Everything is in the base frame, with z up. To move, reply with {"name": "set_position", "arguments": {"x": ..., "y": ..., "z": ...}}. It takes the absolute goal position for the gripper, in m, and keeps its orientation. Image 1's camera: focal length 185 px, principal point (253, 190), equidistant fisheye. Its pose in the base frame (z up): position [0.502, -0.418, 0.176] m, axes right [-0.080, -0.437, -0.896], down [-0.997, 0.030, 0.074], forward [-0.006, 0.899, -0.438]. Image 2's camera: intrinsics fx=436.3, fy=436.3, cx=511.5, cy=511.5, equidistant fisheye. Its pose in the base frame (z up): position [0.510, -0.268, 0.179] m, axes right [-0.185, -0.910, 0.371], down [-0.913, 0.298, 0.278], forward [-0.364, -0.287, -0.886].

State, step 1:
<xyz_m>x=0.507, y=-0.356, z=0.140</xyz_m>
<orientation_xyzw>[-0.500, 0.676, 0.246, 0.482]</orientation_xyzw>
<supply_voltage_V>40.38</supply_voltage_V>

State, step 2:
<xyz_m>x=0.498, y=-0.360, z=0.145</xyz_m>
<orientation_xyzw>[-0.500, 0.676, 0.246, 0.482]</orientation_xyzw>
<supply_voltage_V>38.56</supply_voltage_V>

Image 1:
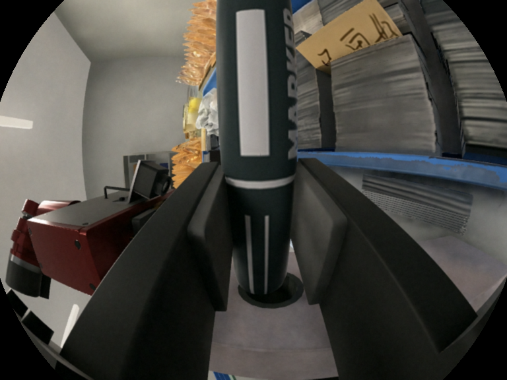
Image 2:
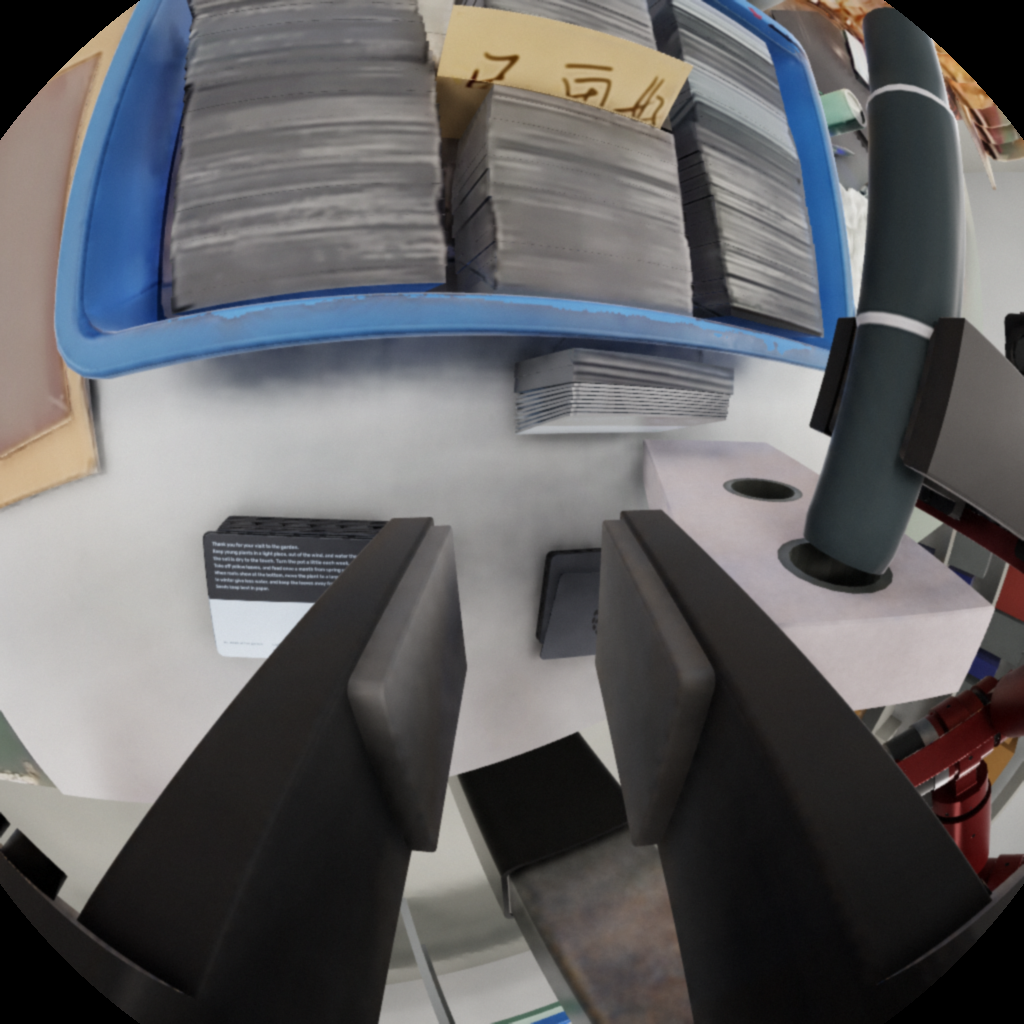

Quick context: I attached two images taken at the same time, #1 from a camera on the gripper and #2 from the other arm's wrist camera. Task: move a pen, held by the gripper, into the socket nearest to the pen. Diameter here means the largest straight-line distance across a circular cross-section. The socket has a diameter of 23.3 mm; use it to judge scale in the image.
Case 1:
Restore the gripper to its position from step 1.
{"name": "set_position", "arguments": {"x": 0.507, "y": -0.356, "z": 0.140}}
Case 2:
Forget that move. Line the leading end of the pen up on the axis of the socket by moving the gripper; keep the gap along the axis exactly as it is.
{"name": "set_position", "arguments": {"x": 0.497, "y": -0.364, "z": 0.142}}
